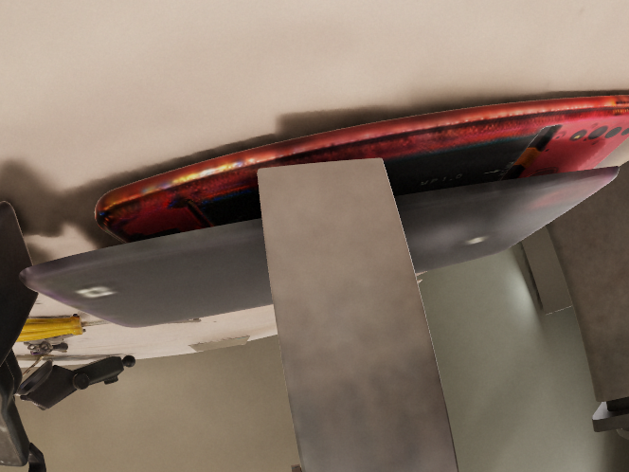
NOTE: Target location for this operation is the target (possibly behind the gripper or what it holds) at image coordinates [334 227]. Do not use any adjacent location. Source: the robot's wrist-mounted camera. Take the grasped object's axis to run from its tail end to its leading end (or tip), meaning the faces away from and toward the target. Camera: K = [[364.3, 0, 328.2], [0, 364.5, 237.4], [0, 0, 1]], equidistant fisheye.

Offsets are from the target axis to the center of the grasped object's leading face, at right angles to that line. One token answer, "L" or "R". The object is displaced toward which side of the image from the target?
R
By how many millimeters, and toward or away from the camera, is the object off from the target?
3.1 mm away from the camera.
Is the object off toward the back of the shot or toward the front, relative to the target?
Toward the back
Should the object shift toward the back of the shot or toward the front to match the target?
Toward the front
